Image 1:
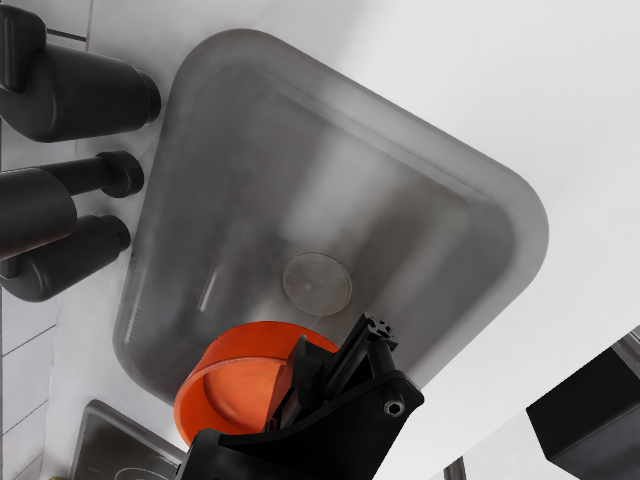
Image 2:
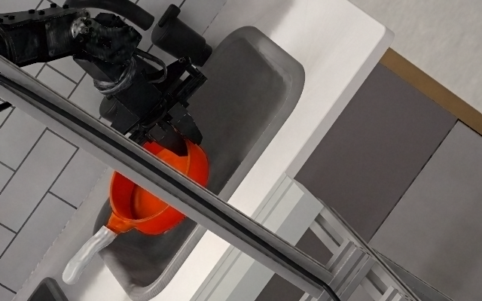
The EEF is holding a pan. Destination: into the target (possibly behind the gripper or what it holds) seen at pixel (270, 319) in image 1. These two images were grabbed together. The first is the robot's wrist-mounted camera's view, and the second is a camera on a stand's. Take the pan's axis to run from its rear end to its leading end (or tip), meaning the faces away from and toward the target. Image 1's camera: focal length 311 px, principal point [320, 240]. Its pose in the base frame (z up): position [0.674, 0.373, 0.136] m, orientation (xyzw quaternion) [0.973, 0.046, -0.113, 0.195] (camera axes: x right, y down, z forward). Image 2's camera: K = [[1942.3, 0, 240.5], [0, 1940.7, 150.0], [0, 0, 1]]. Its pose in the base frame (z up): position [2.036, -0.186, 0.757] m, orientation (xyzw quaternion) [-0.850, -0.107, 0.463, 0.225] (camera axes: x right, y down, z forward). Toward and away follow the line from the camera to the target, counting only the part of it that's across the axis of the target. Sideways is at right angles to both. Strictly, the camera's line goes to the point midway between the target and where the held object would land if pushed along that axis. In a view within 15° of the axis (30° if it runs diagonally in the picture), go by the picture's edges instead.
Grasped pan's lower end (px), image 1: [274, 384]
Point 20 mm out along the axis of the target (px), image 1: [254, 343]
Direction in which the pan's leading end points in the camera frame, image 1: [0.02, -0.41, 0.91]
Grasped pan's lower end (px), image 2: [168, 187]
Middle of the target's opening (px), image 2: [190, 157]
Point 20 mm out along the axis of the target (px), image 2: [172, 146]
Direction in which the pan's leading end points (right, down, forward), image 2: [0.61, 0.46, 0.65]
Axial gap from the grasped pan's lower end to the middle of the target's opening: 10.5 mm
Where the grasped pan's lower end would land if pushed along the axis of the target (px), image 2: [177, 193]
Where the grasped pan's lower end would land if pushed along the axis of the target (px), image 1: [281, 370]
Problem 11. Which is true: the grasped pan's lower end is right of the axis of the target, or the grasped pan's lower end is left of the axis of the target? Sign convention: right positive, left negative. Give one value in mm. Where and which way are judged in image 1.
19.3
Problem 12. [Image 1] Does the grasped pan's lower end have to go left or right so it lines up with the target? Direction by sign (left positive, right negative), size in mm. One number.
19.3
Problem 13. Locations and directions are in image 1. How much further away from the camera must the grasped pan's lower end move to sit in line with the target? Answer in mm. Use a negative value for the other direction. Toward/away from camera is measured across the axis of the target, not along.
-30.1
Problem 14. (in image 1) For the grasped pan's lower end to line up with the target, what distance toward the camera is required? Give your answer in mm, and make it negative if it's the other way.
30.1
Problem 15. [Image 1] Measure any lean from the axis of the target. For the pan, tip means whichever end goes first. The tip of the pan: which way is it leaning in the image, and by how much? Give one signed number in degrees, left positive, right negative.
12.3°
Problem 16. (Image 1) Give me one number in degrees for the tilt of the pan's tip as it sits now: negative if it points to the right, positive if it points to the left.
+12.3°
